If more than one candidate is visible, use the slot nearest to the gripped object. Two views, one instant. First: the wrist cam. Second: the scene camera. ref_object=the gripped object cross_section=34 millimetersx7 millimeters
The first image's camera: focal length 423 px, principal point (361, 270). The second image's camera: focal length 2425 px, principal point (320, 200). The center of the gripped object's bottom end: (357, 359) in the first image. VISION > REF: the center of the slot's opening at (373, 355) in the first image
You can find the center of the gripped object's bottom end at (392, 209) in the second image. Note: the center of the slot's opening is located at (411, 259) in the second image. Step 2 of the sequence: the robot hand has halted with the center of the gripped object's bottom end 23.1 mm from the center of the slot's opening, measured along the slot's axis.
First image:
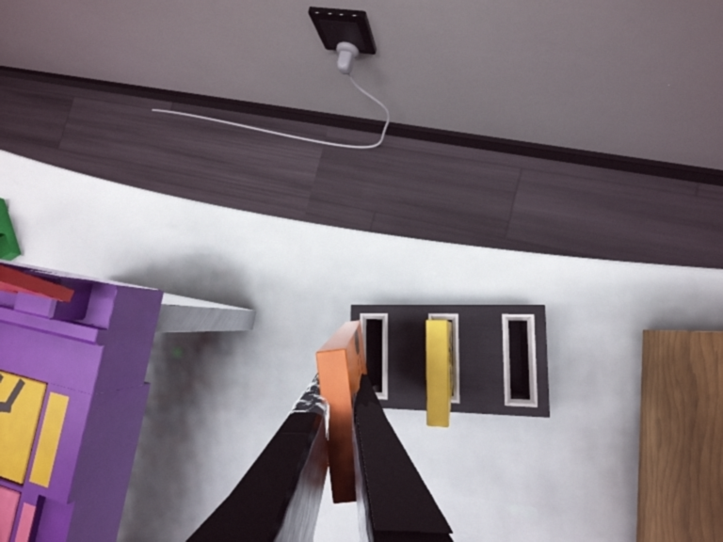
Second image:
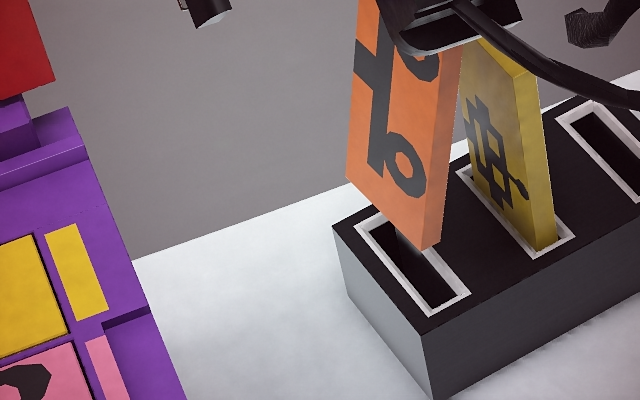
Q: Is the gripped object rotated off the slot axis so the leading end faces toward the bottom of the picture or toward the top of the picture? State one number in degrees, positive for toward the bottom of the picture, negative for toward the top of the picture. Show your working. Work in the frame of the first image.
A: Leading end at (357, 359)
50 mm back along its center line: (350, 384)
If it were straight, that would be at (322, 371)
The difference has a component of 12.7 px toward the bottom of the picture
At about 3.15 px/mm, that's 12.7 / 3.15 = 4.0 mm
Its back end leans asin(4.0 / 50) = 5° that way, so its leading end points toward the top of the picture
Final answer: -5
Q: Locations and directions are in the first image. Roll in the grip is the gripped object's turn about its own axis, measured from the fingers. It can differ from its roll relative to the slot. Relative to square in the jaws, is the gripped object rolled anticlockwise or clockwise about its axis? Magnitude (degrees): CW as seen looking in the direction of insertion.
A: 8° anticlockwise
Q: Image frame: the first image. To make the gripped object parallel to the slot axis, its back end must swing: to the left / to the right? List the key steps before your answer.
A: Leading end at (357, 359)
50 mm back along its center line: (350, 384)
If it were straight, that would be at (322, 371)
The difference has a component of 27.7 px to the right
At about 2.96 px/mm, that's 27.7 / 2.96 = 9.4 mm
Its back end leans asin(9.4 / 50) = 11° that way, so its leading end points to the left
Final answer: Left
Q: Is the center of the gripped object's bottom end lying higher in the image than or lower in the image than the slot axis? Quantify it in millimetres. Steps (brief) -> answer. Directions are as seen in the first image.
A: Leading end at (357, 359), slot at (373, 355)
Gap along the axis ≈ 23.1 mm
Pushed straight in, it lands at (368, 355)
Its miss has a component of 0.5 px toward the bottom of the picture
Scale that way ≈ 2.06 px/mm
Offset = 0.5 / 2.06 = 0.2 mm
Final answer: 0.2 mm lower
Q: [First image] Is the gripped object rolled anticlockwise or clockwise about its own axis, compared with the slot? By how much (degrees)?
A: 7° anticlockwise
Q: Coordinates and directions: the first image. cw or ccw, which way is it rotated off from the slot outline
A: ccw
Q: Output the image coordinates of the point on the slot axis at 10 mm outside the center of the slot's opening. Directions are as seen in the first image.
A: (369, 356)
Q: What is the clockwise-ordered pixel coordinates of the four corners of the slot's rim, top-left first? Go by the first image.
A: (363, 316), (384, 317), (383, 395), (362, 394)
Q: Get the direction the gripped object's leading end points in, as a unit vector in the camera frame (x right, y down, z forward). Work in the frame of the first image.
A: [0.03, 0.05, 1.00]
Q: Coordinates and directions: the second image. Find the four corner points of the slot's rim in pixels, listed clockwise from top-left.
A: (361, 226), (393, 210), (462, 292), (429, 310)
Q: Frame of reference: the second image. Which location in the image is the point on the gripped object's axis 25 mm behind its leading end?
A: (398, 143)
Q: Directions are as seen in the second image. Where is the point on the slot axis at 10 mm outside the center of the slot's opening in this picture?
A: (406, 235)
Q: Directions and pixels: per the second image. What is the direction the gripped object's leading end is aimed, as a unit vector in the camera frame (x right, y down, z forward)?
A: [-0.04, 0.69, 0.72]
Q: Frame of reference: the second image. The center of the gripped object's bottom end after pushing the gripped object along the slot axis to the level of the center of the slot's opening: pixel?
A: (403, 264)
